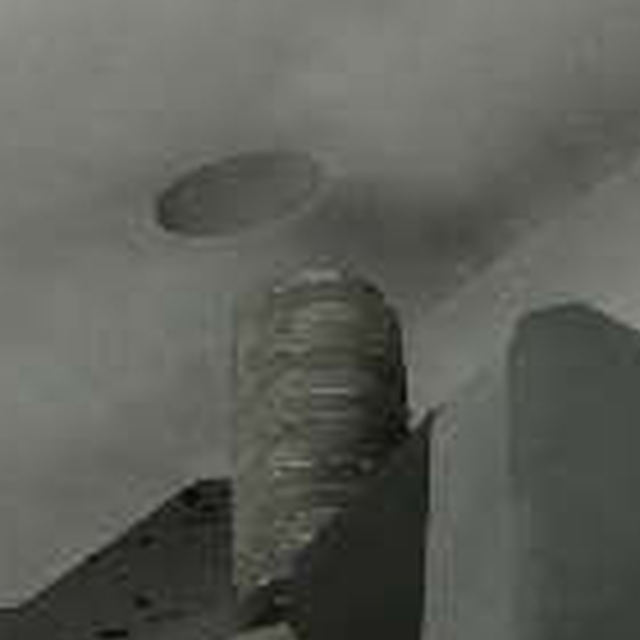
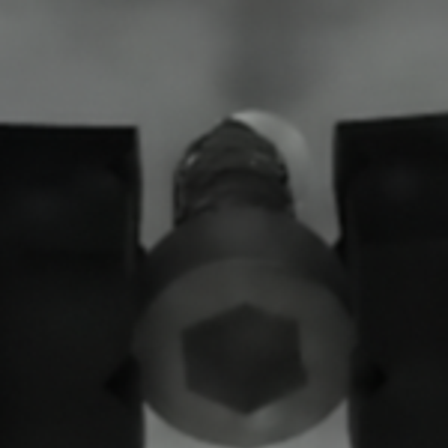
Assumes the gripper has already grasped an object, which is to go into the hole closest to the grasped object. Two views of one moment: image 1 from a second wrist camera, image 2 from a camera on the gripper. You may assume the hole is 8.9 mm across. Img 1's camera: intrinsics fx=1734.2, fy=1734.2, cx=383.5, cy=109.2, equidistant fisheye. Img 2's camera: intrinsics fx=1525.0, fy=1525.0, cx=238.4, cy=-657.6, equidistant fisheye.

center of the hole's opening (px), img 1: (241, 198)
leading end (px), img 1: (315, 325)
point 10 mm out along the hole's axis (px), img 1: (285, 375)
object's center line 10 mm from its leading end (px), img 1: (324, 493)
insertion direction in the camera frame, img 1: [-0.25, -0.85, 0.46]
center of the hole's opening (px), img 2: (252, 167)
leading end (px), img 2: (230, 176)
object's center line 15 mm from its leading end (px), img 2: (237, 262)
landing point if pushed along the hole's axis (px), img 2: (208, 174)
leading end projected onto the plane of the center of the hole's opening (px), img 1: (273, 164)

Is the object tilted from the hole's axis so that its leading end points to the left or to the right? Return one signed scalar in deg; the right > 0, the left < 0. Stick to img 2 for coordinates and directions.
9

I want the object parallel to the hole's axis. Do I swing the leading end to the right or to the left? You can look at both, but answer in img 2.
left

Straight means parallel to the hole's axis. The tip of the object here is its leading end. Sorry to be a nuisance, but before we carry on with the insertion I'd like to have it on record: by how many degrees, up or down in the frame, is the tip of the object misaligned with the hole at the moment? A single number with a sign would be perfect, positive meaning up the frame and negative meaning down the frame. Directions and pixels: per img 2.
+21°

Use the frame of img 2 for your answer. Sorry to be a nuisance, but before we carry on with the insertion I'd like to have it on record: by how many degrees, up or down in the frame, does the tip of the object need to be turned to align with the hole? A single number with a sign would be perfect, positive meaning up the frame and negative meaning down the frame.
-21°

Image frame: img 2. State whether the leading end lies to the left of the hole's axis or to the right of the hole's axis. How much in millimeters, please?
4 mm left

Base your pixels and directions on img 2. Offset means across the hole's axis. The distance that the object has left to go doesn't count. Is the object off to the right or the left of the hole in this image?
The left

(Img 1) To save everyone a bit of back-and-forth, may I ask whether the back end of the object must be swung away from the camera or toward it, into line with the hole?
Away
